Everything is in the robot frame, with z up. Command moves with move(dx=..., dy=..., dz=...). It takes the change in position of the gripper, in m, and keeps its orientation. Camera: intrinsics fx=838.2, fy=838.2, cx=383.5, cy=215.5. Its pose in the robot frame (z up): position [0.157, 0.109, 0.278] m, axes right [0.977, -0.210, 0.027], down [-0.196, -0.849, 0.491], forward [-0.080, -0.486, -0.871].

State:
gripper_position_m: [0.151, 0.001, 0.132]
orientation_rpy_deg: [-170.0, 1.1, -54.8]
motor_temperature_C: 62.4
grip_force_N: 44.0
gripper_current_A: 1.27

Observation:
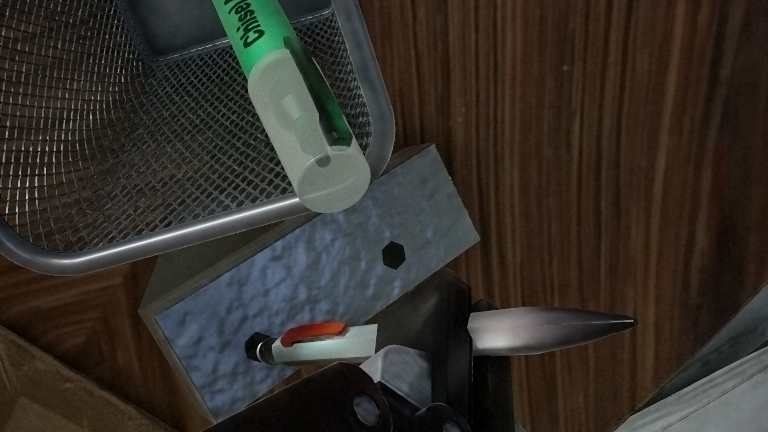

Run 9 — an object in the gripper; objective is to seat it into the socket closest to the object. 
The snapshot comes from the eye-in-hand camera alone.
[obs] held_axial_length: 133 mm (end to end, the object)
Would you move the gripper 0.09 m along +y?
move(dx=0.000, dy=0.090, dz=0.000)

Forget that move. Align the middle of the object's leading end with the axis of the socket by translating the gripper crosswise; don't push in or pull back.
move(dx=0.001, dy=-0.001, dz=-0.001)
